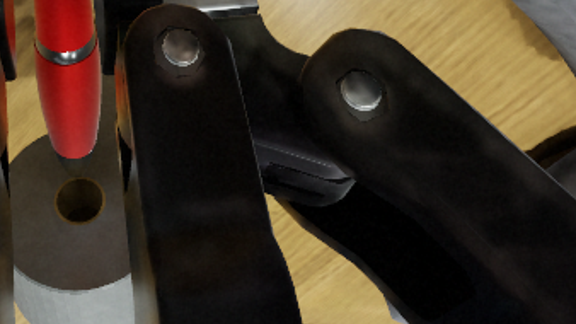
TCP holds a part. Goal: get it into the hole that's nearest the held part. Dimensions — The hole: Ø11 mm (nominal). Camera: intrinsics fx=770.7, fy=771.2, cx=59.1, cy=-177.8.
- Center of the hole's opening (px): [79, 200]
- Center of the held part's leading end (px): [76, 170]
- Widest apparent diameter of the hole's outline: 47 px
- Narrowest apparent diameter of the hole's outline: 43 px
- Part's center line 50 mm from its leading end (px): [65, 42]
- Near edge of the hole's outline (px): [83, 222]
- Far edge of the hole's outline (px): [75, 179]
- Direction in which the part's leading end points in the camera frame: [0.05, 0.78, 0.62]
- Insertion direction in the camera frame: [0.12, 0.85, 0.51]
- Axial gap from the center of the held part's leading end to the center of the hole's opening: 4.6 mm
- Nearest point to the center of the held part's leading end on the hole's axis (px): [77, 188]
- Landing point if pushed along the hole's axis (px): [78, 181]
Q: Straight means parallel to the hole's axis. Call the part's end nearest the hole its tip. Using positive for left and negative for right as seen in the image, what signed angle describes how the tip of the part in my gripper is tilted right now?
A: 3°
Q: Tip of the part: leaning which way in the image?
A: Left
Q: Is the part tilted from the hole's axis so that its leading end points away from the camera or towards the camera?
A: Away
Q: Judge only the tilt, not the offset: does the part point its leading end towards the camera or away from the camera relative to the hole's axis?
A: Away
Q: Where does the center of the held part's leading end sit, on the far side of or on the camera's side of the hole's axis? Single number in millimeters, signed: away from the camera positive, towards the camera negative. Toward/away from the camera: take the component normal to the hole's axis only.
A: 4.7
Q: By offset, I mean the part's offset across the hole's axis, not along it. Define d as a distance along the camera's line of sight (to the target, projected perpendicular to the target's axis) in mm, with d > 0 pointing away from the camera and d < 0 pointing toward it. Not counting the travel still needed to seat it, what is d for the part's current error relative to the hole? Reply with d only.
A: 4.7
